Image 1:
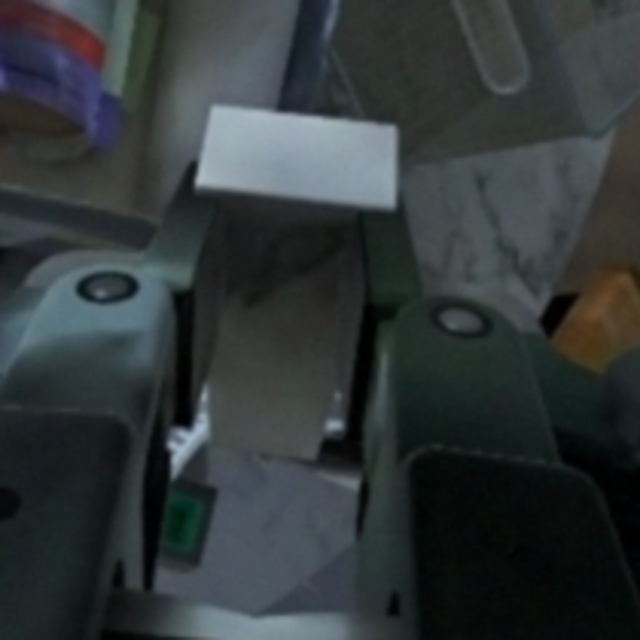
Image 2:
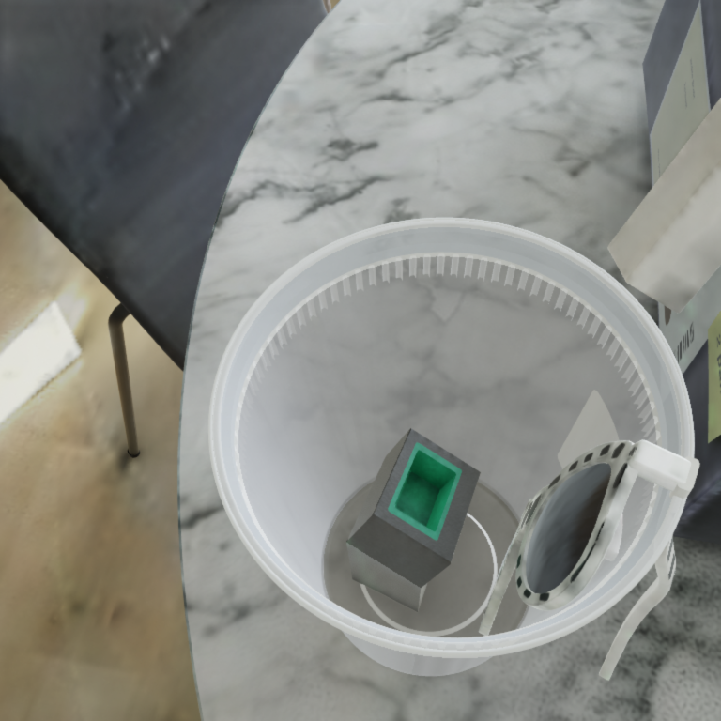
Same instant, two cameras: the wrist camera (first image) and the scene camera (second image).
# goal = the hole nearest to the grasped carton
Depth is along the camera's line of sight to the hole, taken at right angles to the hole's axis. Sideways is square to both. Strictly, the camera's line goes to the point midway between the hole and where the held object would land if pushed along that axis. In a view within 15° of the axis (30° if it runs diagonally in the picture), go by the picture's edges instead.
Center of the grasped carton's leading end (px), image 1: (265, 425)
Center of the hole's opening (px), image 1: (157, 514)
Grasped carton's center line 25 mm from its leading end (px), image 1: (270, 382)
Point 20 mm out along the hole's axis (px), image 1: (171, 503)
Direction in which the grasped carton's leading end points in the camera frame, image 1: [-0.04, 0.53, 0.85]
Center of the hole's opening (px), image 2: (426, 489)
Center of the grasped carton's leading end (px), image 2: (640, 279)
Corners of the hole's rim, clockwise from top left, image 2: (418, 449), (456, 473), (435, 532), (393, 506)
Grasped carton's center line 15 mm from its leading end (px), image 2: (681, 228)
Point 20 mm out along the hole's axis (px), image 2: (455, 460)
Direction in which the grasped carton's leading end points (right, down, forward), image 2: [-0.49, 0.76, 0.43]
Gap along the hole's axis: 110.5 mm
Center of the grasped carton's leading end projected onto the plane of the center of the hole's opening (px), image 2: (427, 488)
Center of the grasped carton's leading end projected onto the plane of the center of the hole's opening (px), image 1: (157, 513)
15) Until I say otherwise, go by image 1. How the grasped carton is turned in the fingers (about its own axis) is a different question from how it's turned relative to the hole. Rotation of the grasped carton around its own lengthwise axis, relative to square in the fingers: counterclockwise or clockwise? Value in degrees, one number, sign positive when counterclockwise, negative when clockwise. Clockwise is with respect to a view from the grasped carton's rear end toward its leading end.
-1
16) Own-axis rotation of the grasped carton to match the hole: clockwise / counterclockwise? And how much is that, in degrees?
5° clockwise
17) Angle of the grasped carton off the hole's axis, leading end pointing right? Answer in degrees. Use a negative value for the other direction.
19
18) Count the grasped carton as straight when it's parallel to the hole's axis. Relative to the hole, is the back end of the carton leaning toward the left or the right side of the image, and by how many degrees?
Toward the left side, 19 degrees
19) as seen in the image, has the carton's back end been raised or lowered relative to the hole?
it's been raised.
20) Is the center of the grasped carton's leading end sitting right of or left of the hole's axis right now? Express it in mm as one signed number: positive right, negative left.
-0.4
